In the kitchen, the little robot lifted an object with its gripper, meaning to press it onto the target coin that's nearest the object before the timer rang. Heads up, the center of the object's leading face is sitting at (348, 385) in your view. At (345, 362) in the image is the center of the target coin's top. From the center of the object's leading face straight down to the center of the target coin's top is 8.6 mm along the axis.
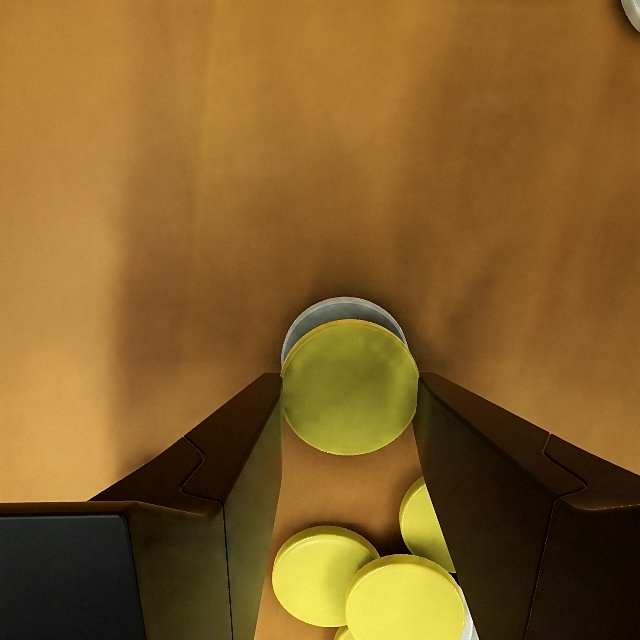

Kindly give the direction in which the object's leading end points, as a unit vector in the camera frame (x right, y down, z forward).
[-0.02, -0.26, 0.96]
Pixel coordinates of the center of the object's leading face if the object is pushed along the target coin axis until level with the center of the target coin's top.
(348, 370)
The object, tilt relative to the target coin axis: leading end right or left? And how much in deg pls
left, 4 degrees
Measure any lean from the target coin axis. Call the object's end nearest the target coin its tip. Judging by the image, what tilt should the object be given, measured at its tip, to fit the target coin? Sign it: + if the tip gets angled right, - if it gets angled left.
4°
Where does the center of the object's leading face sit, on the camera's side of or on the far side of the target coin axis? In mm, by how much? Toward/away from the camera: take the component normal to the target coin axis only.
far side, 1.7 mm
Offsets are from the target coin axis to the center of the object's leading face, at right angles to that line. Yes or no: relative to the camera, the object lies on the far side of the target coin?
Yes
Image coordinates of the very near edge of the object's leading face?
(347, 318)
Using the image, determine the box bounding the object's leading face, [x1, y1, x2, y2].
[279, 318, 417, 447]
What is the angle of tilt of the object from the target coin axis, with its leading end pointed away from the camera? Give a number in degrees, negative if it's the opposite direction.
0
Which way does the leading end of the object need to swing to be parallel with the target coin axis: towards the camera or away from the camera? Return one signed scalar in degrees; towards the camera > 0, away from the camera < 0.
0
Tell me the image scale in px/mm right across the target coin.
4.5
